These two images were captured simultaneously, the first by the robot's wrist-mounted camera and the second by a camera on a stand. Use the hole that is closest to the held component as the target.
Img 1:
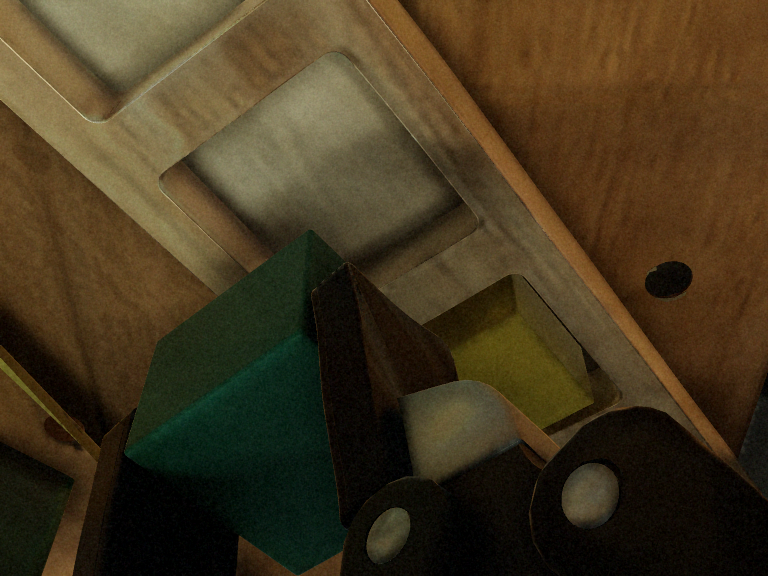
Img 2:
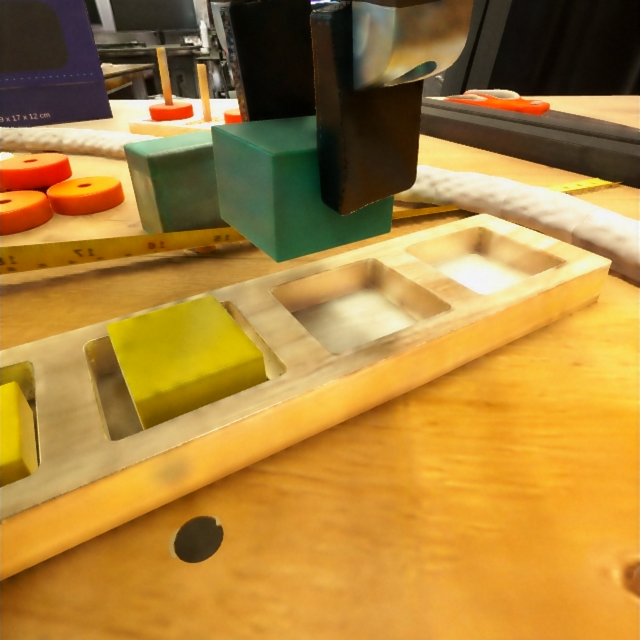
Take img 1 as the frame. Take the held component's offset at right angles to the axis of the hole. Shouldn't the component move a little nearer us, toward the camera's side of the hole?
Yes
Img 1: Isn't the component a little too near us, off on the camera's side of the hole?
No
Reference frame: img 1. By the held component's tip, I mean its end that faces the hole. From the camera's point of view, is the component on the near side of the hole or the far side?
The far side.
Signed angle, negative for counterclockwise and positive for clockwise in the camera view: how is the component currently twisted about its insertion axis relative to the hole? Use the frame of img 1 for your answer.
-3.1°
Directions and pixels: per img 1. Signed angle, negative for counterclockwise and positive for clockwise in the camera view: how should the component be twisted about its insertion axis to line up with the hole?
3.1°
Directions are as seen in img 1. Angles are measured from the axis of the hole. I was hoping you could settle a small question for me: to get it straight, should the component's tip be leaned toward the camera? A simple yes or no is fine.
Yes
